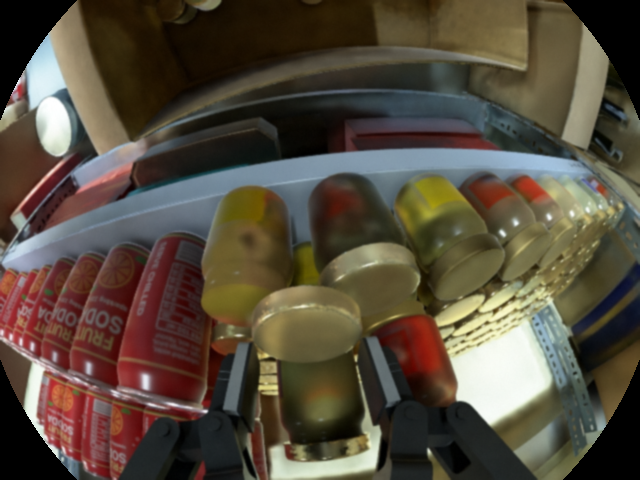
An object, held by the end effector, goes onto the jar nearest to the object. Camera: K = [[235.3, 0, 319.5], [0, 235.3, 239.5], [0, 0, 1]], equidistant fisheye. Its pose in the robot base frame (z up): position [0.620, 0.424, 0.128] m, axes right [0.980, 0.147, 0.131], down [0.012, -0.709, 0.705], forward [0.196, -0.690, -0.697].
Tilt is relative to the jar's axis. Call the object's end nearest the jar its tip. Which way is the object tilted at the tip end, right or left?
Right
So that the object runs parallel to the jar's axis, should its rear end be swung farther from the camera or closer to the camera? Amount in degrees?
10 degrees farther
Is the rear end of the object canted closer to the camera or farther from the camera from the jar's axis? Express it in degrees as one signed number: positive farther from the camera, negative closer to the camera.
-10
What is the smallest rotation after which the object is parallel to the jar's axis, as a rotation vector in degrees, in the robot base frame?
[10, 4, 0]
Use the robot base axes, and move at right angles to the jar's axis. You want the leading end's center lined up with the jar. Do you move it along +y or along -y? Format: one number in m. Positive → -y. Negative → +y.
+0.001
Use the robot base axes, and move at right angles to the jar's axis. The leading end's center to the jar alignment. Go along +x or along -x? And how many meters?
0.029 m -x
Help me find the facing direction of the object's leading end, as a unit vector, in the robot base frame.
[0.07, -0.17, -0.98]
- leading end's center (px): (306, 321)
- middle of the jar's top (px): (244, 309)
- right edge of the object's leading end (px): (358, 321)
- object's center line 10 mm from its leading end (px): (307, 339)
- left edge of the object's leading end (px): (252, 319)
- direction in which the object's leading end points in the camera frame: [-0.08, -0.57, 0.81]
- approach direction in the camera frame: [-0.13, -0.71, 0.70]
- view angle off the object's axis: 55 degrees
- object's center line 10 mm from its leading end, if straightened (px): (308, 341)
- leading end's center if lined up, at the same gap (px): (244, 323)
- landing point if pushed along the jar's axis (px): (304, 307)
